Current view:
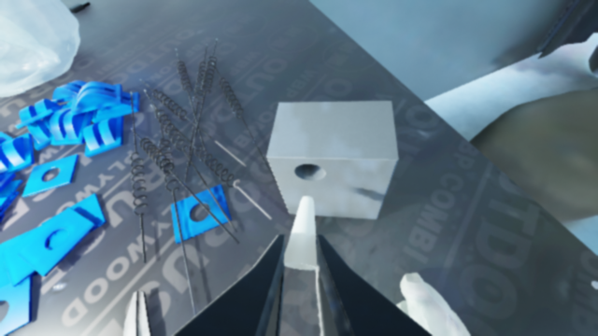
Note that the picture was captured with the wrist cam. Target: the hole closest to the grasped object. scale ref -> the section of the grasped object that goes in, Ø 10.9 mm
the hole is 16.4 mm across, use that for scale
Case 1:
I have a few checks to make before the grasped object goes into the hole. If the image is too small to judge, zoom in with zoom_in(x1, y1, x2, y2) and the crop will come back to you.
zoom_in(220, 150, 360, 290)
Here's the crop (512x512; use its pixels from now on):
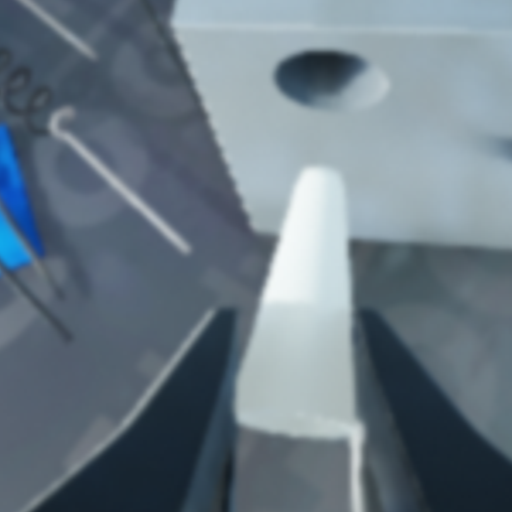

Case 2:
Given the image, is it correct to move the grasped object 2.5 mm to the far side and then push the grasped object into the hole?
No. That move goes the wrong way. Shift the grasped object 2.5 mm to the near side. Then guide it straight in.

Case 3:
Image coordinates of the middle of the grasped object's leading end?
(322, 170)

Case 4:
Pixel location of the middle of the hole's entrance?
(330, 82)

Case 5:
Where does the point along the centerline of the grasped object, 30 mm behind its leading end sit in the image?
(296, 396)

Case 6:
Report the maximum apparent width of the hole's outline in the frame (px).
114 px

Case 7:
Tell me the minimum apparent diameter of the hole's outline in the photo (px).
60 px

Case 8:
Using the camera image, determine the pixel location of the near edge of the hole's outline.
(333, 50)

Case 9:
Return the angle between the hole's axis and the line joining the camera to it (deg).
58°

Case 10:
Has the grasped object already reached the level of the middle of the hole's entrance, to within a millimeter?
No

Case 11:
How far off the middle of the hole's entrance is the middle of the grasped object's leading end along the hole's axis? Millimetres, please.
12.7 mm

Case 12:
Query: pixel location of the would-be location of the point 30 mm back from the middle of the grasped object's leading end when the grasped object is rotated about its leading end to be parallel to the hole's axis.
(297, 395)

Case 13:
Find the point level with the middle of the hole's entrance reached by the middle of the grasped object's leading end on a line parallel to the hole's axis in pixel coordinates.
(331, 91)

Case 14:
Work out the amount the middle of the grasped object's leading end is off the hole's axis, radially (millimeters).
2.6 mm
